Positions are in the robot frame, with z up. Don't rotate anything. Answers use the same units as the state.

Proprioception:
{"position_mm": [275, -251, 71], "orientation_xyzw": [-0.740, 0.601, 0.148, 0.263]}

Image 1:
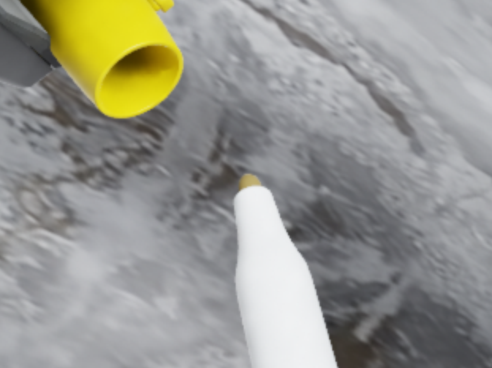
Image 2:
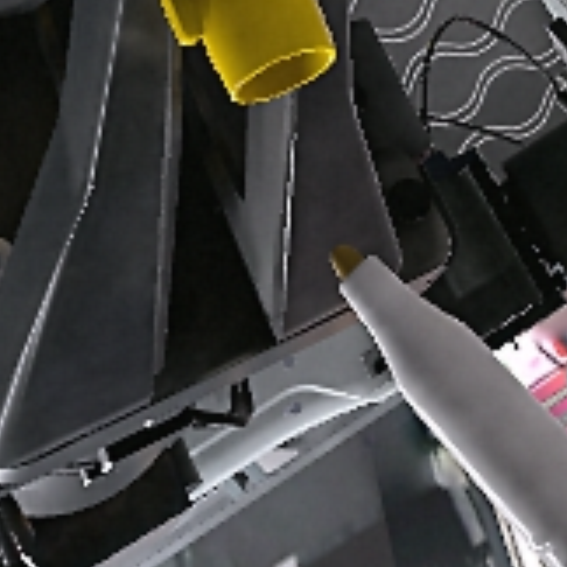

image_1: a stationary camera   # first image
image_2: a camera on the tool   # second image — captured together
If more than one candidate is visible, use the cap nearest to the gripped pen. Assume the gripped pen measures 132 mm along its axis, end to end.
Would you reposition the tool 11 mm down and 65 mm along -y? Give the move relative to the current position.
[0, -65, -11]
